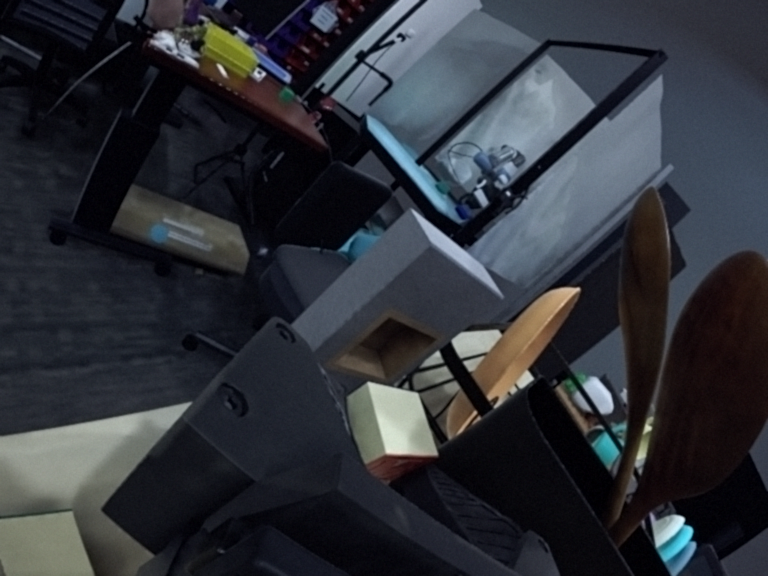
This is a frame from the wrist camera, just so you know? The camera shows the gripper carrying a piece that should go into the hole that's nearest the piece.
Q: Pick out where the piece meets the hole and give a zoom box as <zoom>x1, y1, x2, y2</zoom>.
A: <zoom>240, 240, 490, 490</zoom>
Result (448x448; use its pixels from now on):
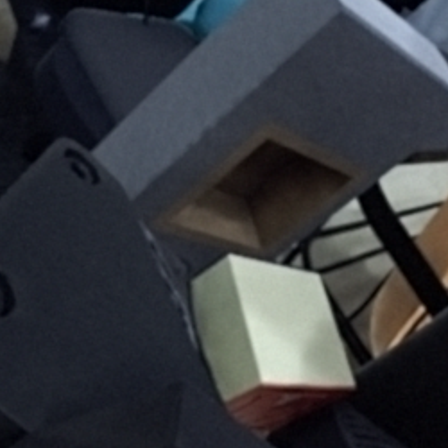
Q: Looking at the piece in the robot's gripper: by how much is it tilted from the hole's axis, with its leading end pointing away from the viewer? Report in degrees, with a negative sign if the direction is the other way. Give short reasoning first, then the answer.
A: If it were straight, the piece would be seen about 64° from end-on
It's seen about 66° from end-on
Its tail end leans 66 - 64 = 2° away from the viewer, so its leading end points toward the viewer
So: -2
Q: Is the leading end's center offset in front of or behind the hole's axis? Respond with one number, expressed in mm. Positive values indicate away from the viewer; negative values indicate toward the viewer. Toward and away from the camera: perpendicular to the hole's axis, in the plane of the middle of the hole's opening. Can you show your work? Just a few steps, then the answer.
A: Leading end at (232, 291), hole at (264, 199)
Gap along the axis ≈ 17.7 mm
Pushed straight in, it lands at (212, 229)
Its miss has a component of 11.4 px away from the viewer
Scale that way ≈ 2.2 px/mm
Offset = 11.4 / 2.2 = 5.2 mm
So: 5.2
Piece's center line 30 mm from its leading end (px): (264, 412)
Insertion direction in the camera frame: [-0.29, -0.69, 0.66]
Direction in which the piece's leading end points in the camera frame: [-0.24, -0.73, 0.64]
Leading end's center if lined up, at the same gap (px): (287, 261)
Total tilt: 4 deg
